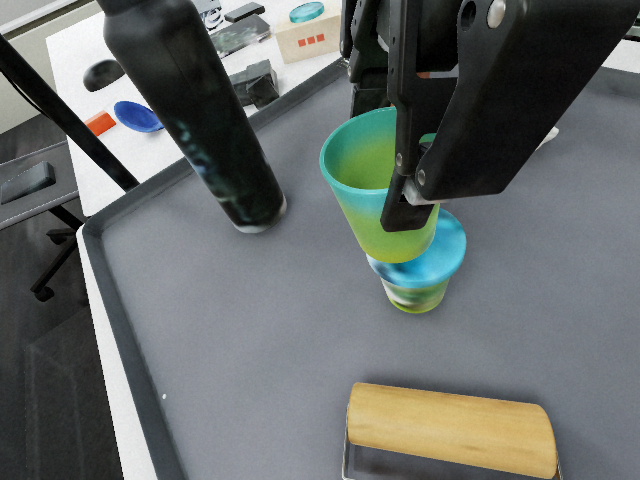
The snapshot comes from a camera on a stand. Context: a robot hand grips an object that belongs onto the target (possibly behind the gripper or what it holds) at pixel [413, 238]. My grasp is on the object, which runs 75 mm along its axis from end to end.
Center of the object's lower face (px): (395, 232)
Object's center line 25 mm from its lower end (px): (391, 209)
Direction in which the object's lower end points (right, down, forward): [0.27, 0.57, 0.77]
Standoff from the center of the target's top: 18.1 mm
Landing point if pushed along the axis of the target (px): (396, 247)
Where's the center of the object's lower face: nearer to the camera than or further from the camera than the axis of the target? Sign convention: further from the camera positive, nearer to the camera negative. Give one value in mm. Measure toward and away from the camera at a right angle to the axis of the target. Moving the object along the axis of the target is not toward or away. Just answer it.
-7.9
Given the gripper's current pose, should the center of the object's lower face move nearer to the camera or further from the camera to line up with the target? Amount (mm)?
Further, 7.9 mm
